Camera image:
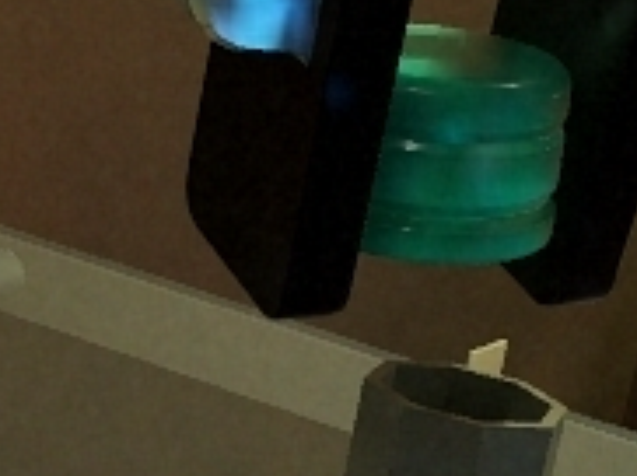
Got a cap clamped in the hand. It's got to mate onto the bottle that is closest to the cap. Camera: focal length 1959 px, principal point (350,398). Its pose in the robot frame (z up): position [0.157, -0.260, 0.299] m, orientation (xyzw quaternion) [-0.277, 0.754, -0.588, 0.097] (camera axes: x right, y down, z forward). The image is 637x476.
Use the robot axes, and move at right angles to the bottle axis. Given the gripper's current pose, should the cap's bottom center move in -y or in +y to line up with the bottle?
-y
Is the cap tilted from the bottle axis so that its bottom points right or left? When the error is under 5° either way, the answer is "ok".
ok
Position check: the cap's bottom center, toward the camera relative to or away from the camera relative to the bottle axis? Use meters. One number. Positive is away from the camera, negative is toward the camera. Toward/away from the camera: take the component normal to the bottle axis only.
-0.002
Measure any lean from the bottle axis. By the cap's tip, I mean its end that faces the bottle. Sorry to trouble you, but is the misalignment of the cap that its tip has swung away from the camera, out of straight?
Yes
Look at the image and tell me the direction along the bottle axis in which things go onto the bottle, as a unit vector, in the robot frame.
[0.00, 0.00, -1.00]
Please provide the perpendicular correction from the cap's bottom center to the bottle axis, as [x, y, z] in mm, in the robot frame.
[-6.3, -5.2, 0.0]
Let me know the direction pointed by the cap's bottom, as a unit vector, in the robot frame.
[-0.02, -0.11, -0.99]
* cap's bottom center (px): (416,223)
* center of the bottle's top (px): (466,392)
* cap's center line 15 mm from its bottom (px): (436,70)
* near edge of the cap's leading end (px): (406,263)
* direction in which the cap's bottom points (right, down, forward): [-0.11, 0.92, 0.37]
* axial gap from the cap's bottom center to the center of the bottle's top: 0.016 m
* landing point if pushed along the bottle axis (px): (386,381)
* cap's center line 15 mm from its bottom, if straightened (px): (446,70)
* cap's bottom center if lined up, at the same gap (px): (498,236)
